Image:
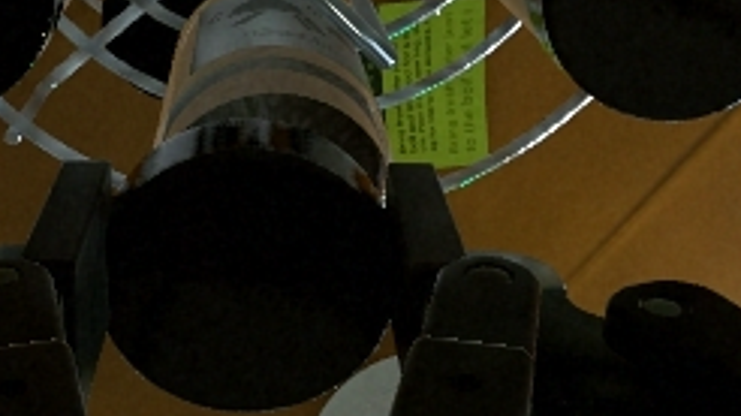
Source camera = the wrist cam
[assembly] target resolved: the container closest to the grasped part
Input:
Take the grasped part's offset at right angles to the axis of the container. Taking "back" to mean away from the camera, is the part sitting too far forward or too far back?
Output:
too far back

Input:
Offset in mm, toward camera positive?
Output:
-2.7 mm

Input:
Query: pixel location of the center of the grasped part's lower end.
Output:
[248, 250]

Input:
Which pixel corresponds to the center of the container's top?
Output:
[272, 178]

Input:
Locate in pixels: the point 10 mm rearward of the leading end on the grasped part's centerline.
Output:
[247, 282]

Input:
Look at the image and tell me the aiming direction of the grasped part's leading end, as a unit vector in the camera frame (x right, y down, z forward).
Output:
[-0.03, -0.40, 0.91]

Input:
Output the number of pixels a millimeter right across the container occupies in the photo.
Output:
5.7

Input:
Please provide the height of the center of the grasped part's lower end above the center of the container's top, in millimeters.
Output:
23.7

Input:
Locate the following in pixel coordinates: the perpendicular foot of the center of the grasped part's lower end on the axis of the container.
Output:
[276, 233]

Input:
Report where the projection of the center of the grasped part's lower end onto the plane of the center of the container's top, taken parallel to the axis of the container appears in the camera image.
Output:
[247, 193]

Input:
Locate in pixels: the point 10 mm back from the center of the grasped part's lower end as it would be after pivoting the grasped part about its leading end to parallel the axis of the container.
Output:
[248, 278]
